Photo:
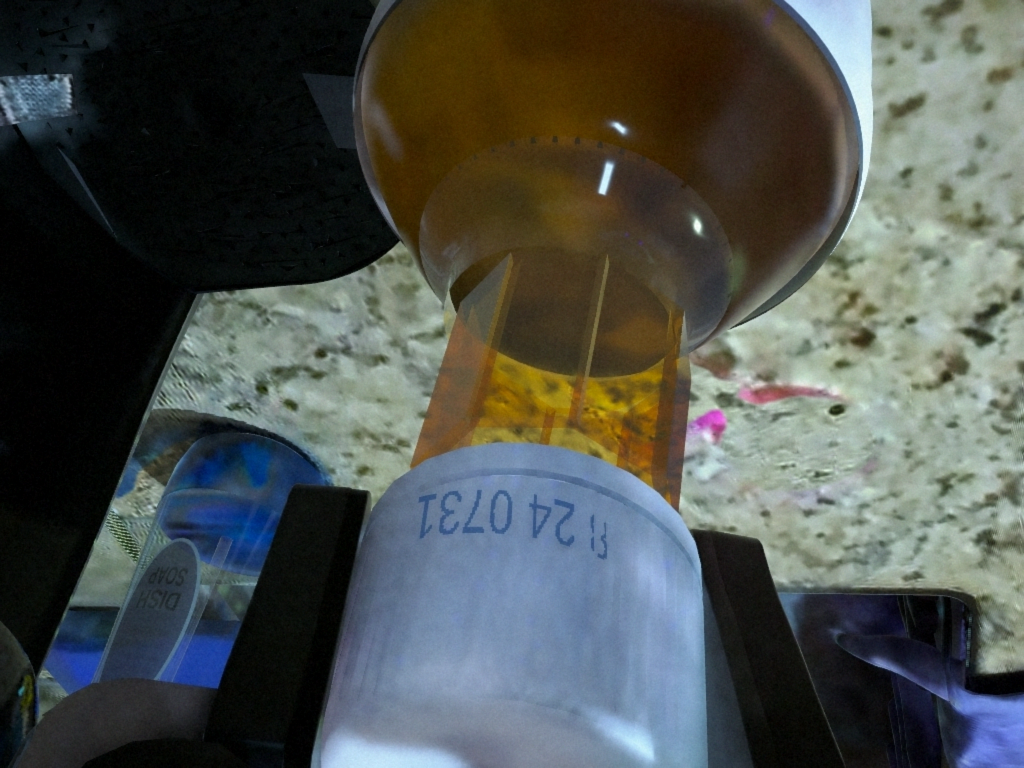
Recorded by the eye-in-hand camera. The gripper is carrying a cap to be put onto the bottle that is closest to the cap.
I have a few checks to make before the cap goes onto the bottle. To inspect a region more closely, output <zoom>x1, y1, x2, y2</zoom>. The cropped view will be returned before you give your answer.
<zoom>260, 268, 760, 768</zoom>
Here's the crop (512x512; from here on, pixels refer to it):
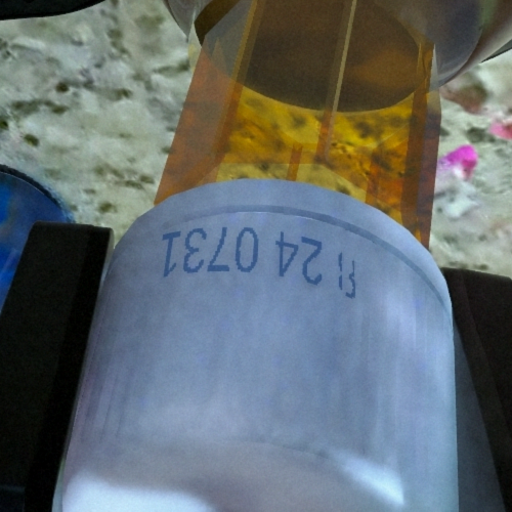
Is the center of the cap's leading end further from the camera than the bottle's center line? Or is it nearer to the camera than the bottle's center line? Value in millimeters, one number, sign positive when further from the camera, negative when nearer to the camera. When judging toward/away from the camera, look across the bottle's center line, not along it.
0.1
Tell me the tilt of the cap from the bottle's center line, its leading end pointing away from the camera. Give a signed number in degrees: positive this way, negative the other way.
9
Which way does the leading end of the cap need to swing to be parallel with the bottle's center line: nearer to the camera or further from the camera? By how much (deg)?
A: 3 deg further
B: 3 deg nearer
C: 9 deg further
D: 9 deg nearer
D
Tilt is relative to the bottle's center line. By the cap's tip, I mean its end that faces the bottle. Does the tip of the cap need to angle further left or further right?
Further right
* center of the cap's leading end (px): [276, 309]
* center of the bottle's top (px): [289, 241]
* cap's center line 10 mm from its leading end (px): [264, 401]
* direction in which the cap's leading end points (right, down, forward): [0.11, -0.62, 0.78]
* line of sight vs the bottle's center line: 53 deg
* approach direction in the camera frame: [0.18, -0.72, 0.67]
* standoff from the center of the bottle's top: 7.4 mm
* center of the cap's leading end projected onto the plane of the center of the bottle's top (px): [290, 242]
